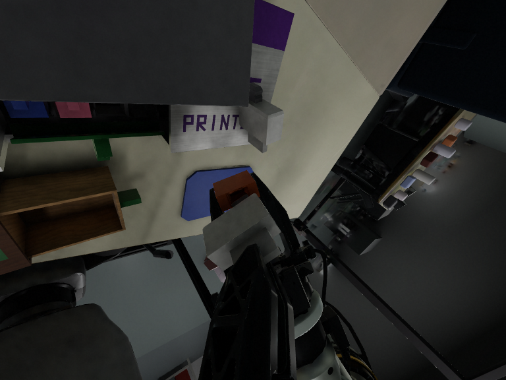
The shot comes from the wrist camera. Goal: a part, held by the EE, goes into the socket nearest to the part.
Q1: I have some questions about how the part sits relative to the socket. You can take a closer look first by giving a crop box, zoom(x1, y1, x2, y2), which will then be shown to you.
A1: zoom(180, 160, 280, 260)
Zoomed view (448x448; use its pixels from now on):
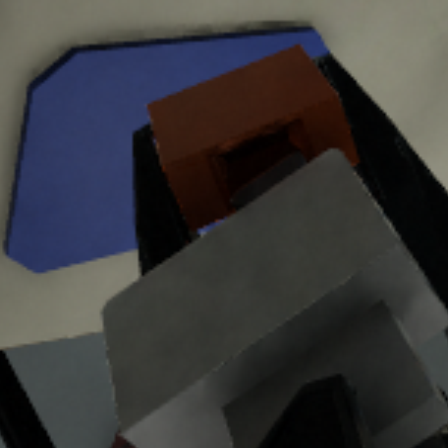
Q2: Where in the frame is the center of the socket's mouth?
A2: (264, 164)
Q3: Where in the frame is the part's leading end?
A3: (271, 181)
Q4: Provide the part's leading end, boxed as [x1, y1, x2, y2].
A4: [231, 147, 310, 213]
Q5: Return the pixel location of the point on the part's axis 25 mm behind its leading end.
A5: (314, 268)
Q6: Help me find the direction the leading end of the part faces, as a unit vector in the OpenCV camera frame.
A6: [-0.30, -0.47, 0.83]
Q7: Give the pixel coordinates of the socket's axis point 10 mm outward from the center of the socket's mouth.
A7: (276, 191)
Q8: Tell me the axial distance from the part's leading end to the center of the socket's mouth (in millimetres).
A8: 2
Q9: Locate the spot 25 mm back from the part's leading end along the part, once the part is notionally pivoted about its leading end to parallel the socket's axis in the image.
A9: (304, 255)
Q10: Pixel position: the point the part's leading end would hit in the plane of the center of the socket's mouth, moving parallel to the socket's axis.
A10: (269, 175)
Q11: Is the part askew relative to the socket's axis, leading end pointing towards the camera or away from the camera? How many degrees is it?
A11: 6° towards
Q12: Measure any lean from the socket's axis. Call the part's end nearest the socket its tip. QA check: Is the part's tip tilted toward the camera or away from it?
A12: The tip is tilted 6° toward the camera.
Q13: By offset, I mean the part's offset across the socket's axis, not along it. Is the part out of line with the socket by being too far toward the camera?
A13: No
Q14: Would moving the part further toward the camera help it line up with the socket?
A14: Yes
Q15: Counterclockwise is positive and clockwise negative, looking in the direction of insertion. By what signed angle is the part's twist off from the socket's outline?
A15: +14°
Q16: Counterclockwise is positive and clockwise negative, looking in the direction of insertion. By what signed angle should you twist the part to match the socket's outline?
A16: -14°
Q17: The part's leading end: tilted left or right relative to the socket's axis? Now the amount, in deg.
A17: 1° left
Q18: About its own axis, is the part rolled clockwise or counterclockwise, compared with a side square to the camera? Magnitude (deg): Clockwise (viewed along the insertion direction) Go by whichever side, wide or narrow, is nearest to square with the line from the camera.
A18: 10° counterclockwise
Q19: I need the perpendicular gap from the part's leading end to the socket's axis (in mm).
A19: 2
